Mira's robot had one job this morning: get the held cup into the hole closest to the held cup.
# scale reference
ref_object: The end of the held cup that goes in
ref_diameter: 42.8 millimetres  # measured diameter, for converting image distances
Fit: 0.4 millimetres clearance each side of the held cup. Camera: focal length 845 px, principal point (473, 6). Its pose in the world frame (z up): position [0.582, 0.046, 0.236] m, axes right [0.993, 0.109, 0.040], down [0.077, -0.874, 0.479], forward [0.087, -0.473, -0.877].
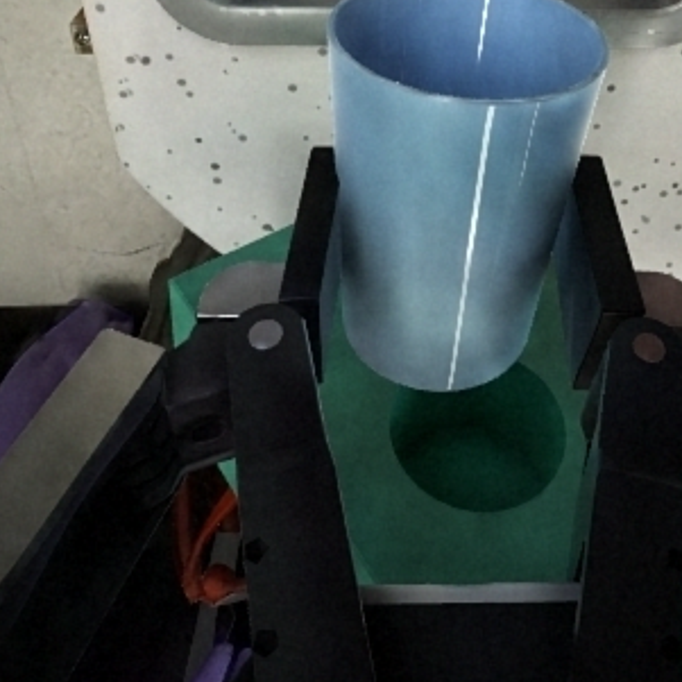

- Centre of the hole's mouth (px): (478, 423)
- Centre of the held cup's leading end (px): (436, 317)
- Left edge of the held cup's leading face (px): (344, 302)
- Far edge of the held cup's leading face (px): (448, 254)
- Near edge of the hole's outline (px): (467, 510)
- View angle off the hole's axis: 36°
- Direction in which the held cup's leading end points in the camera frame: [-0.11, 0.90, 0.41]
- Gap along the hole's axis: 49.9 mm
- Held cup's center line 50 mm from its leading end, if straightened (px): (461, 118)
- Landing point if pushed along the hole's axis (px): (417, 467)
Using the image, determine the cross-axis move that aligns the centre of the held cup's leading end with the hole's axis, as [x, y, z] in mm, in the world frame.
[14.7, 0.0, -11.8]
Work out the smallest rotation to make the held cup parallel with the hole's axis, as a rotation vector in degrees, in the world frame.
[4, 0, 0]
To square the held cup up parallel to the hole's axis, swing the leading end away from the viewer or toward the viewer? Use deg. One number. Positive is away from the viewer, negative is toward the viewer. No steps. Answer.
4
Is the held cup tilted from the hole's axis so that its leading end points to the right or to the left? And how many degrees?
Right, 1°
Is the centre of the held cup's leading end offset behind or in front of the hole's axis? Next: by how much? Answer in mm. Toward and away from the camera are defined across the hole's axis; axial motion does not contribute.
In front, 13.9 mm
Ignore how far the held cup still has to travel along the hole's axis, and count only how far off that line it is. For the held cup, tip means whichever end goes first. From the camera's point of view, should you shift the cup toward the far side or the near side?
The far side
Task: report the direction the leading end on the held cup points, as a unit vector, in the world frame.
[0.00, -1.00, 0.07]
